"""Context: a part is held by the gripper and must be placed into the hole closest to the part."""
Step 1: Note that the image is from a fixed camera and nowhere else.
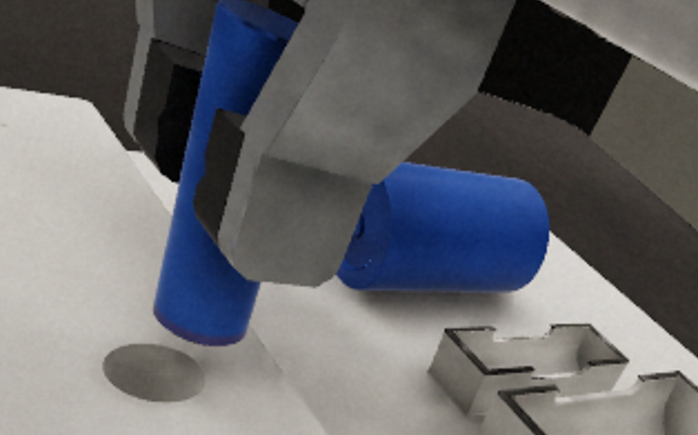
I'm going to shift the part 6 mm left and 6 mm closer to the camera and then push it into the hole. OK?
No. Tilt the part's upper end 3 degrees left, pivoting on its lower end. Then make that move, and push it straight in.

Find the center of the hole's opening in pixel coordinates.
(156, 371)

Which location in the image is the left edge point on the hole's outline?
(103, 361)

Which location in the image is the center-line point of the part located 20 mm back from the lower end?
(225, 217)

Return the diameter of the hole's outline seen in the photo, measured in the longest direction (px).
103

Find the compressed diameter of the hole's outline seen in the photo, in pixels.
56

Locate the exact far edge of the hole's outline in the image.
(160, 344)

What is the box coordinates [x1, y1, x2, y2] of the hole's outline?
[103, 343, 204, 401]

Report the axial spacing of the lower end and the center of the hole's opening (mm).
8

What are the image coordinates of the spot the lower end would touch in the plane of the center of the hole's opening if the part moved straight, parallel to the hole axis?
(193, 358)
